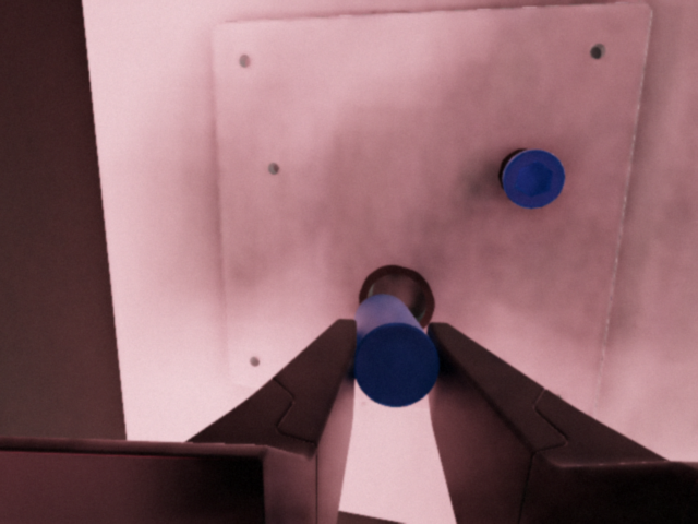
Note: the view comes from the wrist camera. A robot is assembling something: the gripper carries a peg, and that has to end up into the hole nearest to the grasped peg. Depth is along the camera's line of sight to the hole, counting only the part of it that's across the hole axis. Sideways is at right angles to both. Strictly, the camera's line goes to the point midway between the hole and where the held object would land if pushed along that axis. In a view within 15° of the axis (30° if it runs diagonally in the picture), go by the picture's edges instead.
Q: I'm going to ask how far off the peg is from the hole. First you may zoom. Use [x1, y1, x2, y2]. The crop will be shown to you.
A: [210, 210, 480, 480]
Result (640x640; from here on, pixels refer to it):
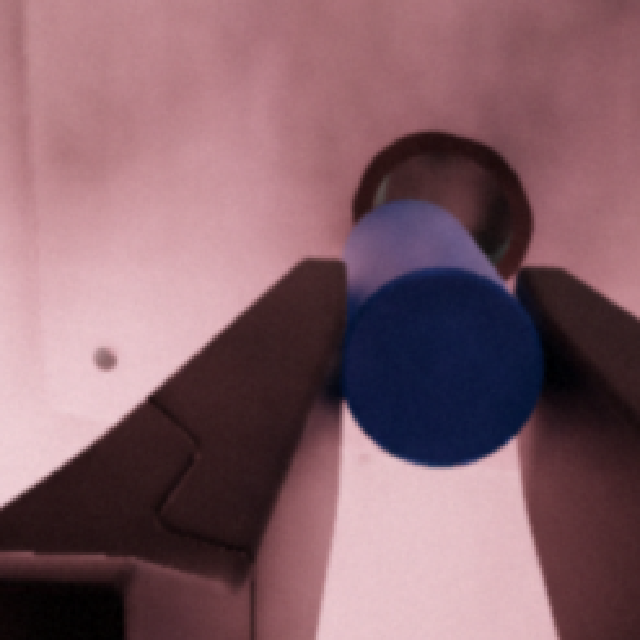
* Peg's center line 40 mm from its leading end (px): (431, 340)
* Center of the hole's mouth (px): (441, 220)
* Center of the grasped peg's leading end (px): (408, 263)
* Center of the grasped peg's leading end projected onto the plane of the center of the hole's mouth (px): (413, 253)

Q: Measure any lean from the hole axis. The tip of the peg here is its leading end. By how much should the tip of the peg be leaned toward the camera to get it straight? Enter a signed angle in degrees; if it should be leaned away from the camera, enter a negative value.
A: 15°

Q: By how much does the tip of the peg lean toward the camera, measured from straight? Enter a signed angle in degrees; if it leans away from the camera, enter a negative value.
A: -15°

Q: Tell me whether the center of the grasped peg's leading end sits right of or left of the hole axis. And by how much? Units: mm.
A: Left, 1.1 mm

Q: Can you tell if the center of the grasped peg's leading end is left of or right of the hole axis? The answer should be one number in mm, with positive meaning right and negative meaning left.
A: -1.1

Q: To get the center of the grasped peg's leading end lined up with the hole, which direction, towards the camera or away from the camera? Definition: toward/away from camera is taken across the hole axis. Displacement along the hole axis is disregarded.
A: Towards
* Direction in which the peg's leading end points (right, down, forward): [0.02, -0.05, 1.00]
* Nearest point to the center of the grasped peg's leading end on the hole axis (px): (436, 230)

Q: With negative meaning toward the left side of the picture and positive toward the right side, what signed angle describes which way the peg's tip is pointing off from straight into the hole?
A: -7°
